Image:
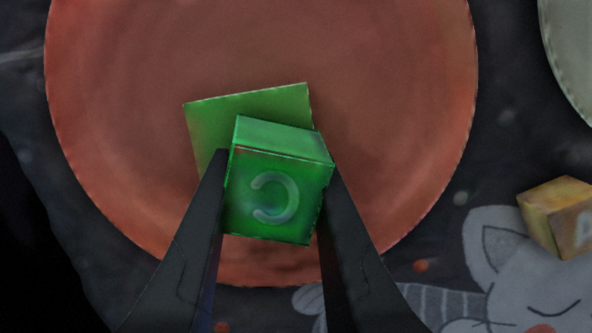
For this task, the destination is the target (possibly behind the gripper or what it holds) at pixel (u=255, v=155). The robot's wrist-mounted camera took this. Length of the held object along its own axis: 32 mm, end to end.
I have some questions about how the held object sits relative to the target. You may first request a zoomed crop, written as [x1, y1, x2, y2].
[110, 10, 420, 320]
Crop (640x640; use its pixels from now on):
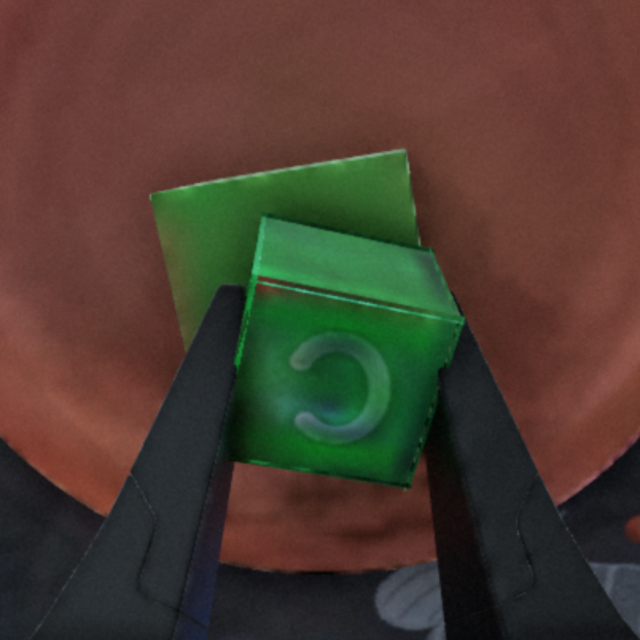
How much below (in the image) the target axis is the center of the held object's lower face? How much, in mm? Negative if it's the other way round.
0
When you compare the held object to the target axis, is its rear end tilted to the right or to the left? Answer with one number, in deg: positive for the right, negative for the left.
6.1
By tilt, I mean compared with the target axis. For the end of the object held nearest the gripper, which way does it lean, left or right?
right
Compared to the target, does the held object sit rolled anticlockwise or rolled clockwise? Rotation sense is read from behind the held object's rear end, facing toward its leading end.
Clockwise
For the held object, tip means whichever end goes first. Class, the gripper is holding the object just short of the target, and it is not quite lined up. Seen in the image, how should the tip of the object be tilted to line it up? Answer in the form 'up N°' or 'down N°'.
down 9.5°
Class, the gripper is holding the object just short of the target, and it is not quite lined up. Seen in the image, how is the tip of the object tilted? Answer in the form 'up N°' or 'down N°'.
up 9.5°
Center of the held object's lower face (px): [330, 307]
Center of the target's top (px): [299, 299]
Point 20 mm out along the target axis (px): [285, 326]
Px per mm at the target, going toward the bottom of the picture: 5.0
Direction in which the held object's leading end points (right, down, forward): [-0.09, -0.42, 0.90]
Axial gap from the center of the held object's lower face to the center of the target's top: 6 mm
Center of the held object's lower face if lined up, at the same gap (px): [296, 306]
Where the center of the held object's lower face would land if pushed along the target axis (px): [333, 300]
